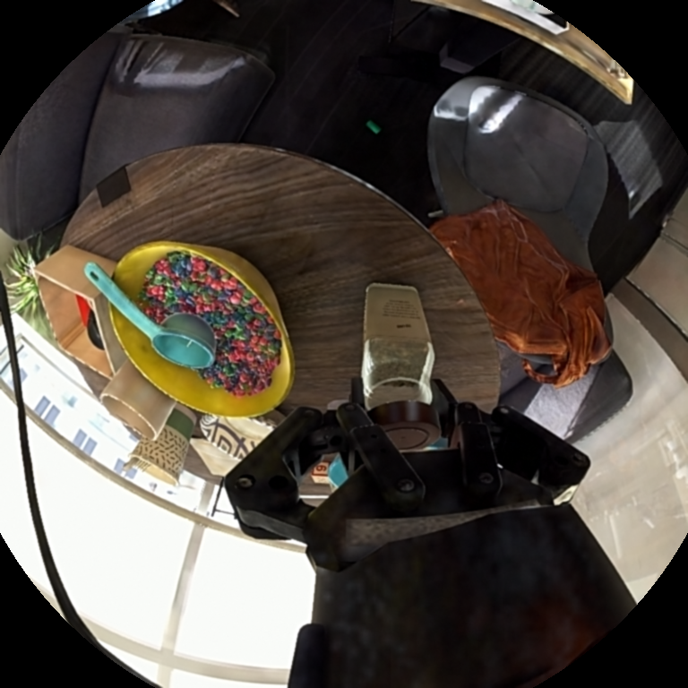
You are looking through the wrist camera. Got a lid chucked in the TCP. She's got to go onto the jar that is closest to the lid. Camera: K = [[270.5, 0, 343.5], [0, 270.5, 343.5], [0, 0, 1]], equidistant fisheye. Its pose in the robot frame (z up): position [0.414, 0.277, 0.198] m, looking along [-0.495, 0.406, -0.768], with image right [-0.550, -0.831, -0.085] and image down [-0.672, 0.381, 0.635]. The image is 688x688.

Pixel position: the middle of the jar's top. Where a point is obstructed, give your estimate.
(398, 400)

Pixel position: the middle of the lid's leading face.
(399, 420)

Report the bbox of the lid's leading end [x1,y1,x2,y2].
[361, 400, 437, 436]

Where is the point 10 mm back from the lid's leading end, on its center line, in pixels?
(401, 436)

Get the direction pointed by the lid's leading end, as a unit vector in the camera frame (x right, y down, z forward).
[0.04, -0.71, 0.70]

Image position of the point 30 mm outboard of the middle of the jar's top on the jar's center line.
(400, 447)

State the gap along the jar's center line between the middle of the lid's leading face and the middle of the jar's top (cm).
0.7 cm

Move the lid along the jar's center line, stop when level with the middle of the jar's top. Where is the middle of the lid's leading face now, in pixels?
(399, 411)

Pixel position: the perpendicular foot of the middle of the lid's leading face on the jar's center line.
(398, 410)

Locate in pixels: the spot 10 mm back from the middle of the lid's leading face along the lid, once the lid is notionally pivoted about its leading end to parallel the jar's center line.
(400, 435)

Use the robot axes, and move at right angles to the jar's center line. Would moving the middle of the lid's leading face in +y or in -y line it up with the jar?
-y

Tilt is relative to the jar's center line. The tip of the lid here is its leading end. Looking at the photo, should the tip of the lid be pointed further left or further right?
It should be pointed further right.

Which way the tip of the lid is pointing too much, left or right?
It points too much to the left.

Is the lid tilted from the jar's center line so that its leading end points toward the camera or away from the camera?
toward

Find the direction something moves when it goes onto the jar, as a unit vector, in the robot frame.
[0.00, 0.00, -1.00]

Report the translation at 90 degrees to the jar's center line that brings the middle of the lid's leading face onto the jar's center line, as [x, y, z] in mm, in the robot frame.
[9.5, -3.7, 0.0]

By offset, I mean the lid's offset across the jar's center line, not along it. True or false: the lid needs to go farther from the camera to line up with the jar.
False

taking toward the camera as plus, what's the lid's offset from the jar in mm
-10 mm

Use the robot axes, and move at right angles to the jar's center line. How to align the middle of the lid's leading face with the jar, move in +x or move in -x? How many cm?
+x, 0.9 cm
